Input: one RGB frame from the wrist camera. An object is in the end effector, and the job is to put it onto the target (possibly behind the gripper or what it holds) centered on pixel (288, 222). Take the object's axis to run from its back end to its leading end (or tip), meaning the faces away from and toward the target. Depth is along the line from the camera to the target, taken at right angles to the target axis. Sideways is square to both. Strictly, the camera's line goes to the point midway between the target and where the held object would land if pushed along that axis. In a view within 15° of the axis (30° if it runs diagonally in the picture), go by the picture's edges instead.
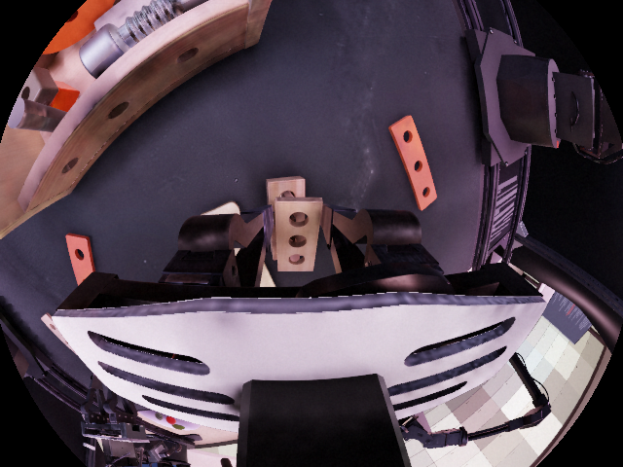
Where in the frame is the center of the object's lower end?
[296, 236]
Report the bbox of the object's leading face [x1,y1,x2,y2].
[275, 196, 321, 266]
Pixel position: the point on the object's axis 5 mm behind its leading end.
[296, 242]
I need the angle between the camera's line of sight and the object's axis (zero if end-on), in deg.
45
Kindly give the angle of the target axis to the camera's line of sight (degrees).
27
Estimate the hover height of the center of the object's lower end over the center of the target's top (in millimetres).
27
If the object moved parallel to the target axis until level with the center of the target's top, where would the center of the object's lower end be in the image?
[288, 222]
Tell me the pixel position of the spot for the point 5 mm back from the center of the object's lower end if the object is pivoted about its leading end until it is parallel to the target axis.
[298, 240]
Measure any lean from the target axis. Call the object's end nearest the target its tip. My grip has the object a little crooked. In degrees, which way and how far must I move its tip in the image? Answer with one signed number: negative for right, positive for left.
19°
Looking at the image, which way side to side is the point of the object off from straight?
Right
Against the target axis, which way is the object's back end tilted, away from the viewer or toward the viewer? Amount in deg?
11 degrees away
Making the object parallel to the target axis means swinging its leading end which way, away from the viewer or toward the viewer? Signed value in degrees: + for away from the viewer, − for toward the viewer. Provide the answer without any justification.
11
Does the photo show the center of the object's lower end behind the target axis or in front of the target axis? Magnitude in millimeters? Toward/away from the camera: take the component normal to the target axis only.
0 mm
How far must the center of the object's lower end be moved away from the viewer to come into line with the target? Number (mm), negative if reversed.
0
